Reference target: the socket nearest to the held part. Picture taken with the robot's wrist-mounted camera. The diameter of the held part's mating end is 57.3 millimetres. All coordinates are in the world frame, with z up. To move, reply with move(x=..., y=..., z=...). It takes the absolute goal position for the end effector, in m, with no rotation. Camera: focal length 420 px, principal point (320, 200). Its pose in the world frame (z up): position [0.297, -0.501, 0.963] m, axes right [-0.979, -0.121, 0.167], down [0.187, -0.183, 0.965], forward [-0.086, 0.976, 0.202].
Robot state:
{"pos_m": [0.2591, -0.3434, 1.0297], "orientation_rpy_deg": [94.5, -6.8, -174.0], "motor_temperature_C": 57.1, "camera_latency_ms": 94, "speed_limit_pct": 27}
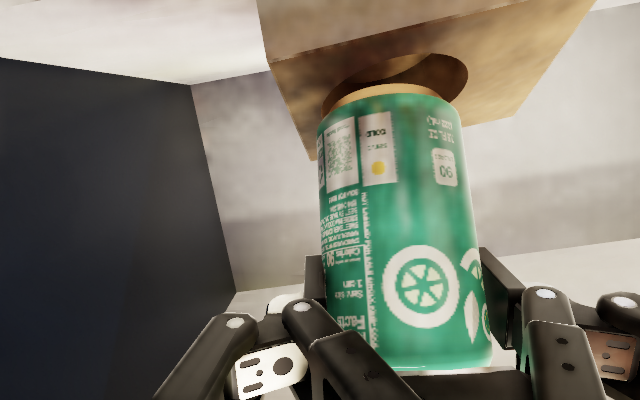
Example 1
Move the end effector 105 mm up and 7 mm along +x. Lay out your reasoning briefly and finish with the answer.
Now at [0.2591, -0.3434, 1.0297]
Move by [0.0070, 0.0000, 0.1050]
x: 0.2591 + 0.0070 = 0.2661
y: -0.3434 + 0.0000 = -0.3434
z: 1.0297 + 0.1050 = 1.1347
Answer: move(x=0.2661, y=-0.3434, z=1.1347)

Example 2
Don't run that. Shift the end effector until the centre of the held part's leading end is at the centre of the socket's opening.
move(x=0.2545, y=-0.3419, z=1.0254)
